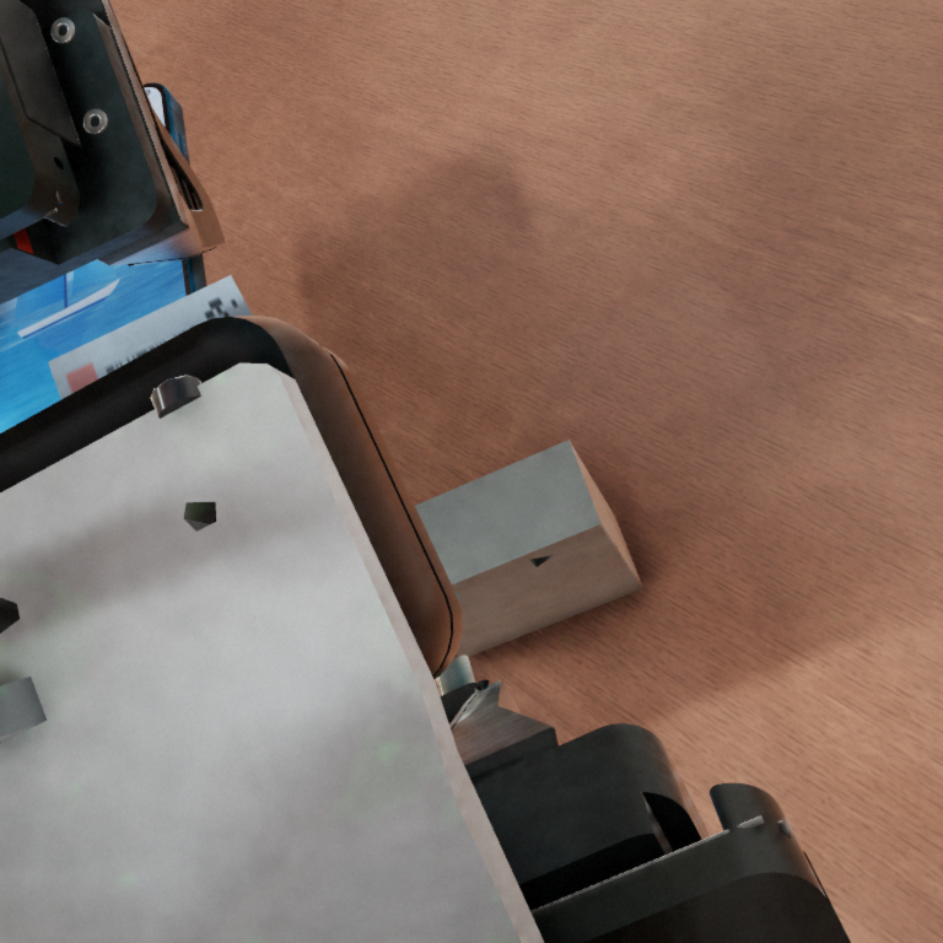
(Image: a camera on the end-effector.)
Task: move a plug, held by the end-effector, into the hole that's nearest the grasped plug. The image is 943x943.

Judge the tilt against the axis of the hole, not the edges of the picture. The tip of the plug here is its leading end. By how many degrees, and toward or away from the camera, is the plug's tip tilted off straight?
13 degrees, away from the camera.
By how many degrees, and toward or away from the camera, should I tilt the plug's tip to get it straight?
13 degrees, toward the camera.
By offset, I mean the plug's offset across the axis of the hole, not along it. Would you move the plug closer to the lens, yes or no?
No
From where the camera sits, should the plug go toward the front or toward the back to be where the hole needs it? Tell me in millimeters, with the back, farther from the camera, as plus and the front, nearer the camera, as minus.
+2.3 mm
